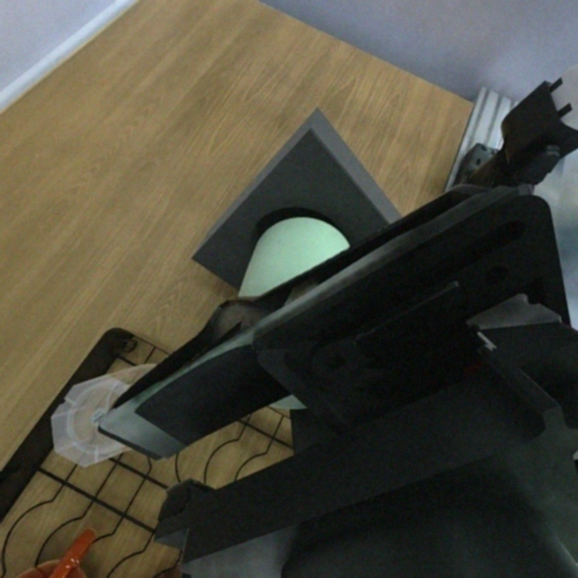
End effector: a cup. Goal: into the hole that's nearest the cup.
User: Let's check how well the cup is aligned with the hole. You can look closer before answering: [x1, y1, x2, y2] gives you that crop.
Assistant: [220, 180, 420, 380]
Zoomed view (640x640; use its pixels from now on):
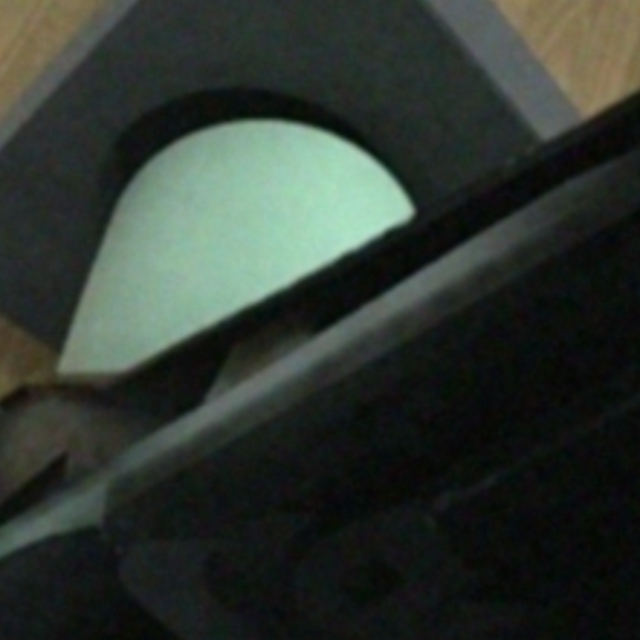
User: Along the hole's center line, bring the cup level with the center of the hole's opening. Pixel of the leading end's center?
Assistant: (268,232)
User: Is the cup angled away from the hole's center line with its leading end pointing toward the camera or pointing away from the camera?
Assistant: away
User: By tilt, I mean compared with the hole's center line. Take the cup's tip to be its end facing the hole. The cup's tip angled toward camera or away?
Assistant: away
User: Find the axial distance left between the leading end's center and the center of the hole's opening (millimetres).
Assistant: 15.2
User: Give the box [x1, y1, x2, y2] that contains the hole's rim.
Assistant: [93, 87, 402, 337]
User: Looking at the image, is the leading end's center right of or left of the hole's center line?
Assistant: right
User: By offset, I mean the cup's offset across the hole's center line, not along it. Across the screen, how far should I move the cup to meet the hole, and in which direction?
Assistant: 6.5 mm to the left
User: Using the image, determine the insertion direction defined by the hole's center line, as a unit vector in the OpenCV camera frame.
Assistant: [0.15, -0.73, 0.67]
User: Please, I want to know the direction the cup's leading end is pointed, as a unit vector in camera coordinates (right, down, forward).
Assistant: [0.14, -0.61, 0.78]
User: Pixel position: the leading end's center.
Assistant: (262,271)
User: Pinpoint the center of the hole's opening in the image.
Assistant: (244,229)
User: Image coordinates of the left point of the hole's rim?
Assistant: (90,201)
